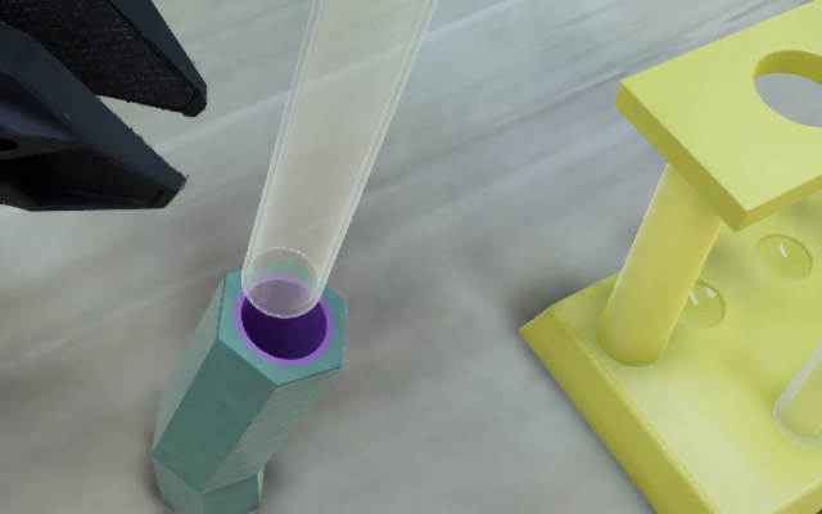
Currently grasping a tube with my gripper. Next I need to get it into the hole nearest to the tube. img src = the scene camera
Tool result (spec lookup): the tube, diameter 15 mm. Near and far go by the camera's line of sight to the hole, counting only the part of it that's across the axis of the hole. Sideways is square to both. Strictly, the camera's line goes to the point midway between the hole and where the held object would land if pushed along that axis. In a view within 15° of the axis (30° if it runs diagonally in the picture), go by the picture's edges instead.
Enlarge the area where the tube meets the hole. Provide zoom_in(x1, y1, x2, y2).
zoom_in(110, 80, 480, 450)
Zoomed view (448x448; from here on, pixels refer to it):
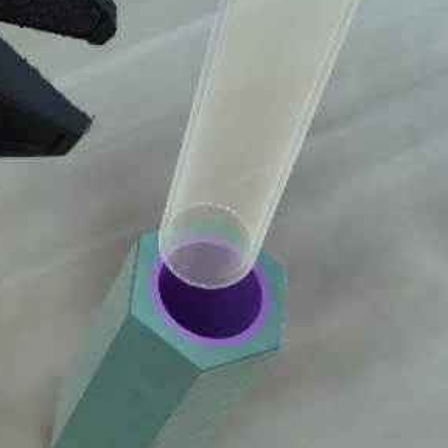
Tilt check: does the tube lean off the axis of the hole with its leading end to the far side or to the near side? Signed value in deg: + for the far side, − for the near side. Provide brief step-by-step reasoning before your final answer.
If it were straight, the tube would be seen about 35° from end-on
It's seen about 27° from end-on
Its tail end leans 35 - 27 = 8° to the near side, so its leading end points to the far side
=> 8
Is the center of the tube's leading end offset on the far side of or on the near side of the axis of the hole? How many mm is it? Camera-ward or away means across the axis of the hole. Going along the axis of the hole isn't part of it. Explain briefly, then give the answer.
Leading end at (208, 244), hole at (210, 289)
Gap along the axis ≈ 2.5 mm
Pushed straight in, it lands at (203, 252)
Its miss has a component of 27.5 px to the far side
Scale that way ≈ 5.52 px/mm
Offset = 27.5 / 5.52 = 5.0 mm
=> Far side, 5.0 mm
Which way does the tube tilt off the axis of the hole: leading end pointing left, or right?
Right
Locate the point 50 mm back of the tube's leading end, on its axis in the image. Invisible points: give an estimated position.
(269, 60)
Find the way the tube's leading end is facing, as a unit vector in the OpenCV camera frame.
[-0.25, 0.46, 0.85]
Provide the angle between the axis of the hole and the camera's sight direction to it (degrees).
33°
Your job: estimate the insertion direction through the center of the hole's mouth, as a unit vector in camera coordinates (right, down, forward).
[-0.39, 0.51, 0.77]
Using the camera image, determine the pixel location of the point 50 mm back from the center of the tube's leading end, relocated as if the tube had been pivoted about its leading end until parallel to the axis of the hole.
(330, 44)
